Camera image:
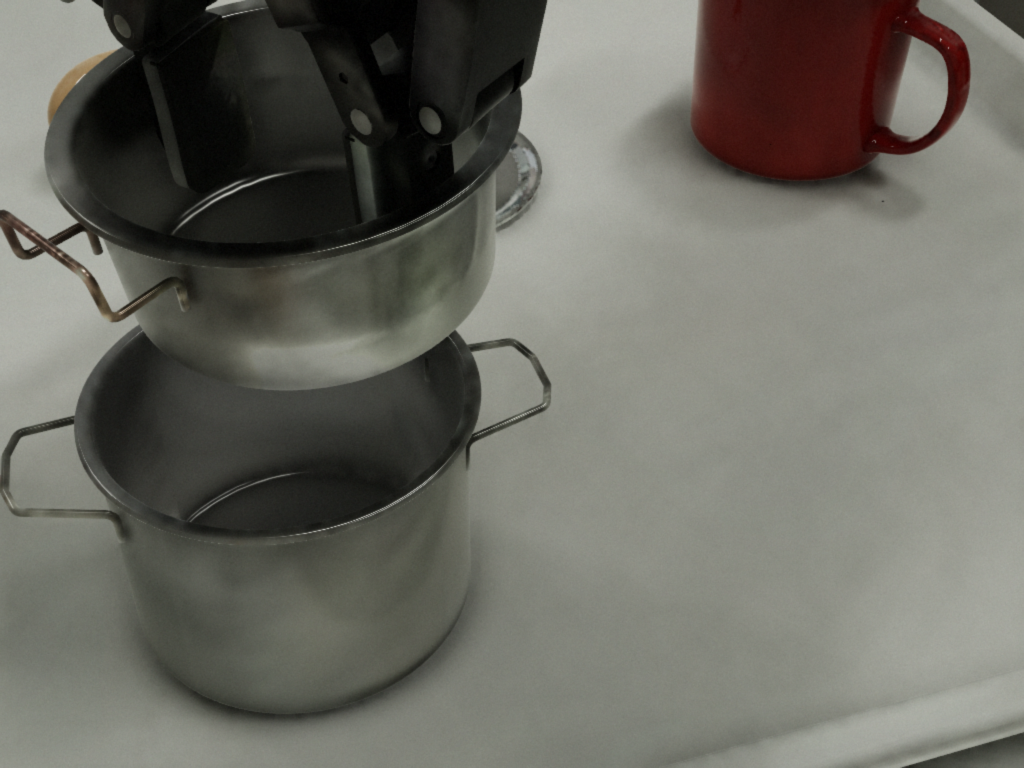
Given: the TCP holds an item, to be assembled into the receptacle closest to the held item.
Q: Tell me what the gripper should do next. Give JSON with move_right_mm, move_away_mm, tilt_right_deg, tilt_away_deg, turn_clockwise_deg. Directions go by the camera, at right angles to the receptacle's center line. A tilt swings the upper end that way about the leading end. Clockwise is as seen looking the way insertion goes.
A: {"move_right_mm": -12.0, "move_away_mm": -13.6, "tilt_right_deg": 4, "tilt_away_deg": 4, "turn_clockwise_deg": 0}
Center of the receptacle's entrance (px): (280, 392)
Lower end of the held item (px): (315, 271)
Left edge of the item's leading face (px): (139, 299)
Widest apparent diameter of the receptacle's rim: 380 px
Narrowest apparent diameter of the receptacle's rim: 240 px
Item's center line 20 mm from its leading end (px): (302, 203)
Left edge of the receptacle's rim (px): (88, 416)
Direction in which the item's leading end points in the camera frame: [0.05, 0.71, 0.70]
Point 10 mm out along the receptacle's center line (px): (275, 360)

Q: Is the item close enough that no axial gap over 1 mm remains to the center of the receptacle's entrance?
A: No
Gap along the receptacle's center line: 24 mm
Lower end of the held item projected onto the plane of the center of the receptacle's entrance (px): (325, 351)
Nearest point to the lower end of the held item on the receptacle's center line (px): (268, 311)
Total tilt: 5.1°
